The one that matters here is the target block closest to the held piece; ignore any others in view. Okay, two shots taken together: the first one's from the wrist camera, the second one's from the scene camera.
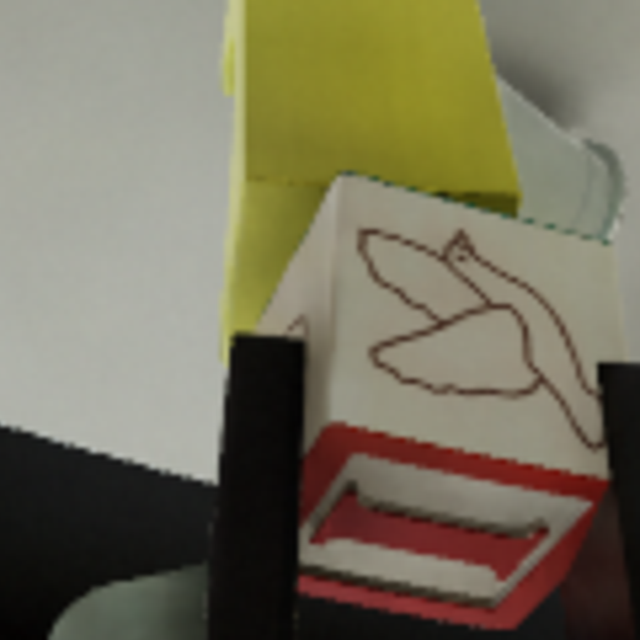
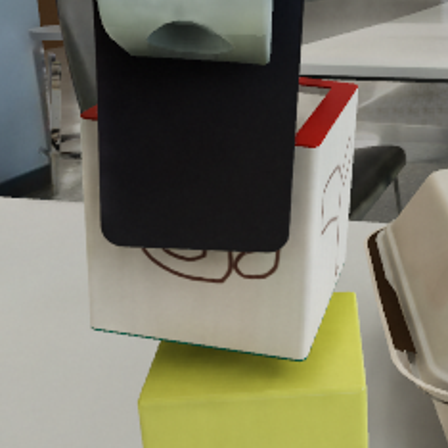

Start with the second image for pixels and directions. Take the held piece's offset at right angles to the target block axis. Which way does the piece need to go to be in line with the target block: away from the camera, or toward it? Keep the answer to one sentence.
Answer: It needs to go toward the camera.
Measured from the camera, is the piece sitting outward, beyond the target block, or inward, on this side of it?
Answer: Outward
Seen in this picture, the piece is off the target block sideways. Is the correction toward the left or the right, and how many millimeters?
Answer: Toward the right, 3.8 mm
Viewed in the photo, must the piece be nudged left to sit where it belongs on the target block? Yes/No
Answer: No
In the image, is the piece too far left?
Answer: Yes
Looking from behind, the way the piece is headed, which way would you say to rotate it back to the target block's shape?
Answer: Counterclockwise.
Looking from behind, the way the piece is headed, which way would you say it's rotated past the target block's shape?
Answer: Clockwise.
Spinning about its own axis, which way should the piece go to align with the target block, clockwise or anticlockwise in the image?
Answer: It should go anticlockwise.
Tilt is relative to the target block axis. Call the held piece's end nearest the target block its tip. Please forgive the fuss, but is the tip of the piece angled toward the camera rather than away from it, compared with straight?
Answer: No
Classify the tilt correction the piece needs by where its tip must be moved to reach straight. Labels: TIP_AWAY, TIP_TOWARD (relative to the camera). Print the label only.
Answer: TIP_TOWARD
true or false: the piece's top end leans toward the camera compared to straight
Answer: true
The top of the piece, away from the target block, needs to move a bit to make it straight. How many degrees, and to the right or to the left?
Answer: 5° to the left
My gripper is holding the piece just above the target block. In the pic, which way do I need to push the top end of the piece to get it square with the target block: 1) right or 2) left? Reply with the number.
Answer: 2
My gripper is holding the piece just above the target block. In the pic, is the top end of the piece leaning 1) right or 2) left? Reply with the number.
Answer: 1
